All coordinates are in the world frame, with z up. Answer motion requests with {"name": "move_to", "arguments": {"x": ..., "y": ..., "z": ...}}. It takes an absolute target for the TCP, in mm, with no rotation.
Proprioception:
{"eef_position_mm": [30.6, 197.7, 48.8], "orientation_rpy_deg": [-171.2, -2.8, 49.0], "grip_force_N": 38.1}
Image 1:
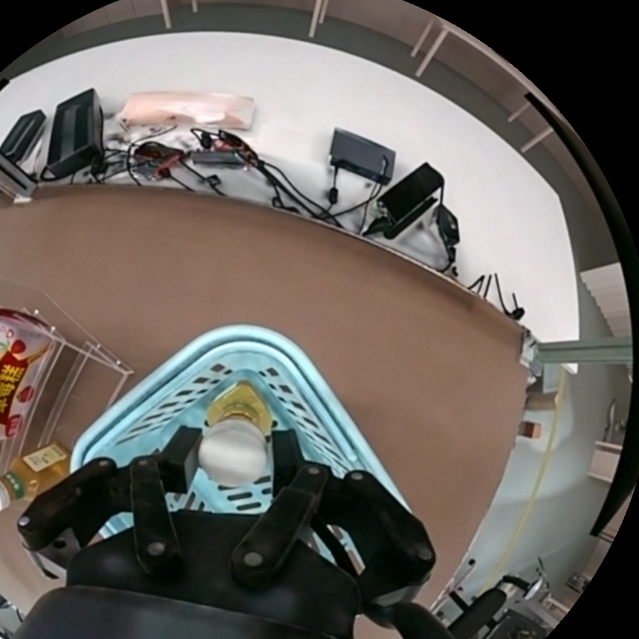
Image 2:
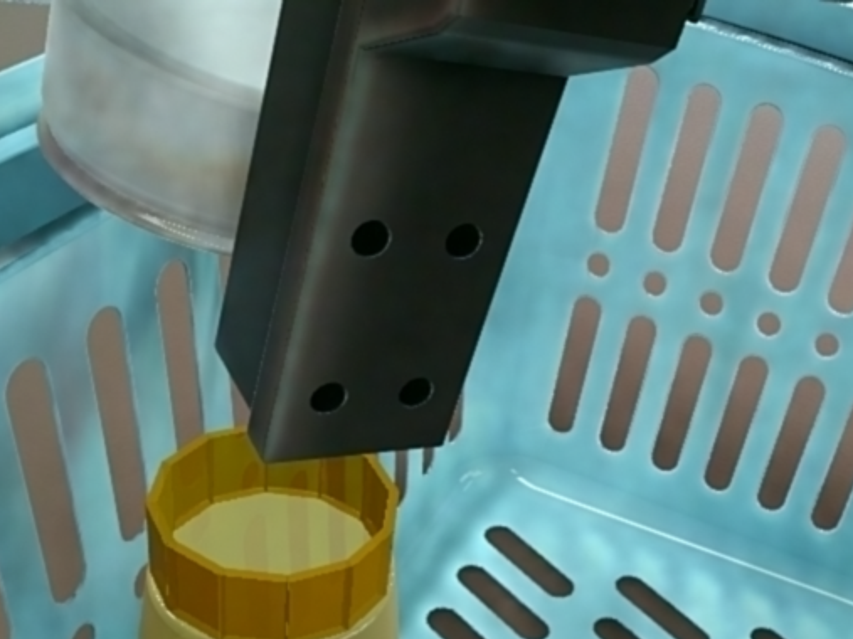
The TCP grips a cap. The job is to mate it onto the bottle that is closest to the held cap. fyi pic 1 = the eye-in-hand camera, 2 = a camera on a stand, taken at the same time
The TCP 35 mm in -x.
{"name": "move_to", "arguments": {"x": -4.4, "y": 197.7, "z": 48.8}}
